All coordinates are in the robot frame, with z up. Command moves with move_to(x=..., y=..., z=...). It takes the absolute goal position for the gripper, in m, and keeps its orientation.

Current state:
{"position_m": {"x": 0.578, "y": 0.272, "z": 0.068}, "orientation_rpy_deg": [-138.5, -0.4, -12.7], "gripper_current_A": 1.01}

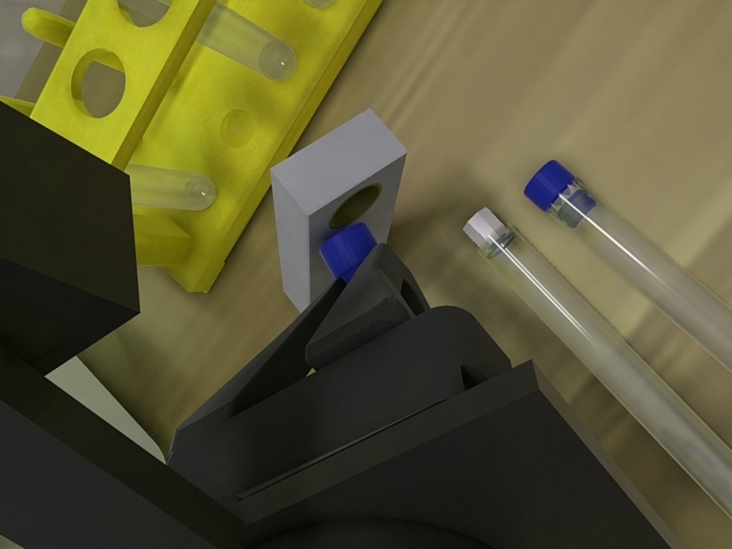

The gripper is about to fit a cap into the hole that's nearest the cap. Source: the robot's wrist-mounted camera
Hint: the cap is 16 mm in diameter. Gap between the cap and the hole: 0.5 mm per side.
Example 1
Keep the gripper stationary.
move_to(x=0.578, y=0.272, z=0.068)
